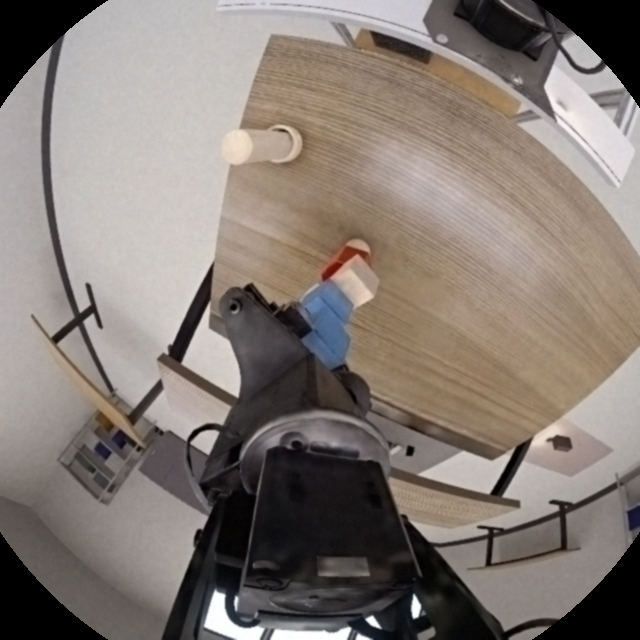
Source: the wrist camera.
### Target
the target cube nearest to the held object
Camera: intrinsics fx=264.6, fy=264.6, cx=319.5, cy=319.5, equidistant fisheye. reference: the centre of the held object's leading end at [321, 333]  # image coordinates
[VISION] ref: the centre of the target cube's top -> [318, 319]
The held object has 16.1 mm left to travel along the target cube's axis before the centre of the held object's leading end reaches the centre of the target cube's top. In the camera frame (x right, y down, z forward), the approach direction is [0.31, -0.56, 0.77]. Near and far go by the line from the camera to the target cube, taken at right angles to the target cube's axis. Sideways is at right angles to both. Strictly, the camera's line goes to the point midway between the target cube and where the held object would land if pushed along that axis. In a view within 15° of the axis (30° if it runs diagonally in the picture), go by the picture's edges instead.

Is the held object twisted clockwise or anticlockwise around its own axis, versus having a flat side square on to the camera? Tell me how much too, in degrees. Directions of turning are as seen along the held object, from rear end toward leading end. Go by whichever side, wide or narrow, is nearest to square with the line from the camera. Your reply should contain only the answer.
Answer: clockwise, 27°
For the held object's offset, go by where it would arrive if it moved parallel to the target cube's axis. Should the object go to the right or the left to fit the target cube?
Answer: It should go to the left.
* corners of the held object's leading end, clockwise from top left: [290, 326], [325, 304], [352, 339], [317, 358]
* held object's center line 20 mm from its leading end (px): [312, 348]
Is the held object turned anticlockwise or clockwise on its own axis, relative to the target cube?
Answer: clockwise
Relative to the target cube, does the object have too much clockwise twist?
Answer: Yes.
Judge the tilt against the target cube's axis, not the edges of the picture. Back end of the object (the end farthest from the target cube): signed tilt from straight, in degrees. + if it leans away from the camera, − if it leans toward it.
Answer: -10°
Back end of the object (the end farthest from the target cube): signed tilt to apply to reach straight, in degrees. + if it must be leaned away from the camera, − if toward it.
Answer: 10°
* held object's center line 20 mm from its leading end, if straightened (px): [311, 352]
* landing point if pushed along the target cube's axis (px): [327, 319]
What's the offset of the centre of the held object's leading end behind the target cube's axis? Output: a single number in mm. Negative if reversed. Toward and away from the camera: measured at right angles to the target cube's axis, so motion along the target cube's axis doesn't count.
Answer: -4.2
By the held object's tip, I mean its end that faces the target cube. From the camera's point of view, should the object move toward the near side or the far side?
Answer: Toward the far side.
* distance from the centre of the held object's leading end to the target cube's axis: 7.2 mm
